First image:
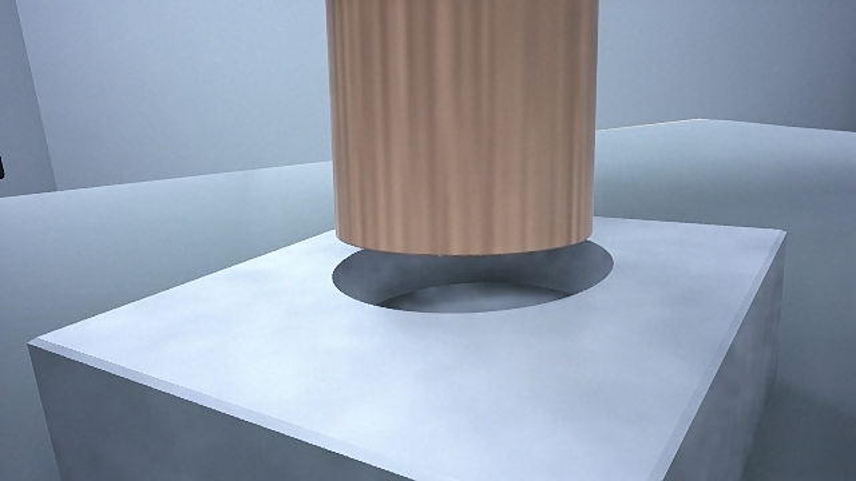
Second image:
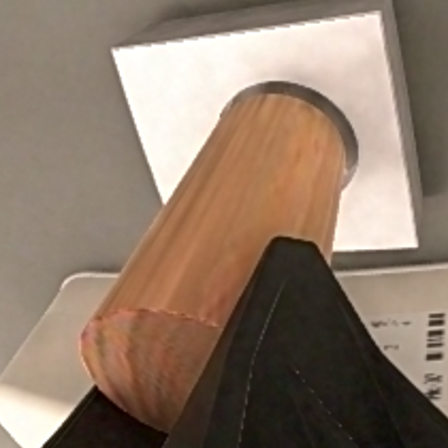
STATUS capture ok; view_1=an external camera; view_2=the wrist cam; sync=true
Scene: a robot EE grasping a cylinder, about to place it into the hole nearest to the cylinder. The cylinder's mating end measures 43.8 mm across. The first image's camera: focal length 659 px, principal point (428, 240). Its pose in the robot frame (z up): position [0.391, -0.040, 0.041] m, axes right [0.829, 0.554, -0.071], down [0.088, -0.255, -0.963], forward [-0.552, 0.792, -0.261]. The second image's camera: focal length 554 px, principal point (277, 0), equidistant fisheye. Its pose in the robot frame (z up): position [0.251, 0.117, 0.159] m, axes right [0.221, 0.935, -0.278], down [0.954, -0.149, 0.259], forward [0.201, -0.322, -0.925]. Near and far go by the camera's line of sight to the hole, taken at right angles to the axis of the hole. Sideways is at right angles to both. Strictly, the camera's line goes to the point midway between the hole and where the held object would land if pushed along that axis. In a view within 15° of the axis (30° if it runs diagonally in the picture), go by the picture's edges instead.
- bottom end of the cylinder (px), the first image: (463, 231)
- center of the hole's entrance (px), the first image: (470, 261)
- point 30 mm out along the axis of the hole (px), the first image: (460, 87)
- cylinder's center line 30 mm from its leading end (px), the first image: (461, 52)
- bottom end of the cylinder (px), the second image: (277, 155)
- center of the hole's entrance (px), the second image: (285, 148)
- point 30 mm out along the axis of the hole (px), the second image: (257, 199)
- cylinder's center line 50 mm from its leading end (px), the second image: (240, 253)
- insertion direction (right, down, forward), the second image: [0.28, -0.26, 0.93]
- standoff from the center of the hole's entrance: 6 mm
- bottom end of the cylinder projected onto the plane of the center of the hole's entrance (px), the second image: (282, 146)
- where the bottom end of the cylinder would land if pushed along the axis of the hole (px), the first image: (464, 262)

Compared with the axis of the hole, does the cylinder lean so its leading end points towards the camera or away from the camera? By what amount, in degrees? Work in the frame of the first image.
towards, 5°

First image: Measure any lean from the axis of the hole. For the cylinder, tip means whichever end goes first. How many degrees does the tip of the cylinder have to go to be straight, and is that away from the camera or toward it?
5°, away from the camera

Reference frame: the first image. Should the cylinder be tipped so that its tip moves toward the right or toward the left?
Its tip should move toward the right.

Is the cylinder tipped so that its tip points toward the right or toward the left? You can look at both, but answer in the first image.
Its tip points toward the left.

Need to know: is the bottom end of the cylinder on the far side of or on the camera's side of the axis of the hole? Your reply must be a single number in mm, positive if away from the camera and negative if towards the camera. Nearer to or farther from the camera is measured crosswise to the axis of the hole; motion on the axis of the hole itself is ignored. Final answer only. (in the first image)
0
